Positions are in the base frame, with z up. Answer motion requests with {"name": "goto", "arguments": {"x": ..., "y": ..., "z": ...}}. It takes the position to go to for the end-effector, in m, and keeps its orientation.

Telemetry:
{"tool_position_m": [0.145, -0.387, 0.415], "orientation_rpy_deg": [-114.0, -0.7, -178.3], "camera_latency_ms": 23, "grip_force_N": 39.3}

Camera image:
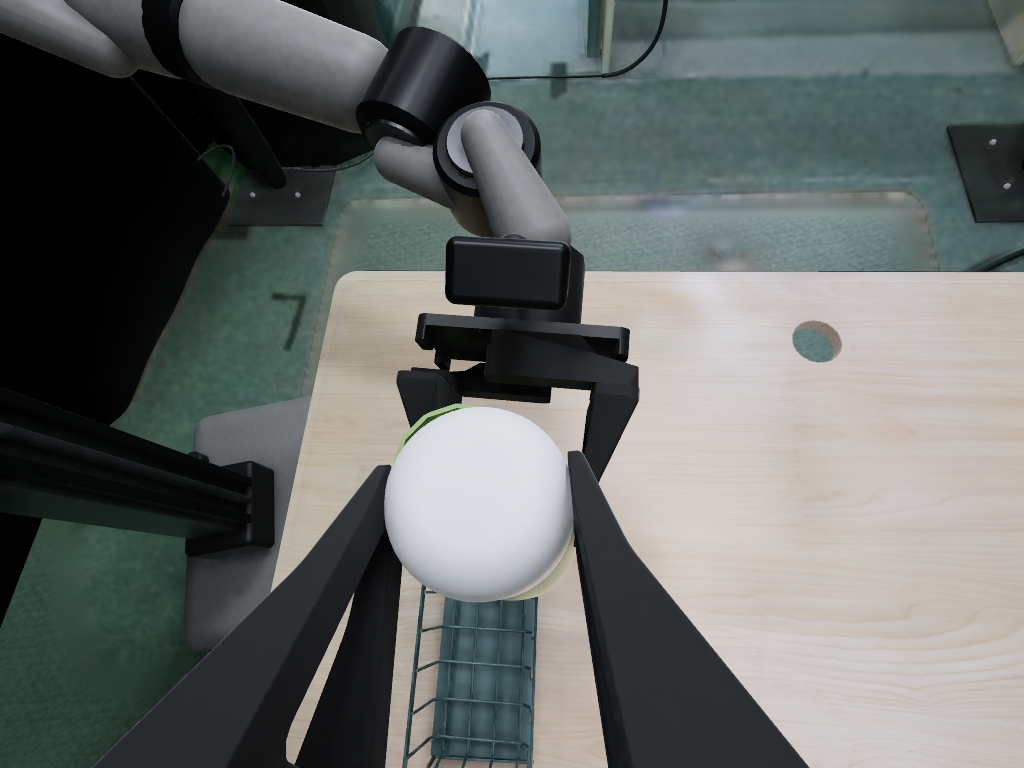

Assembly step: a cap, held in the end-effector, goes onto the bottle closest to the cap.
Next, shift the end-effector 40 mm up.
{"name": "goto", "arguments": {"x": 0.145, "y": -0.387, "z": 0.455}}
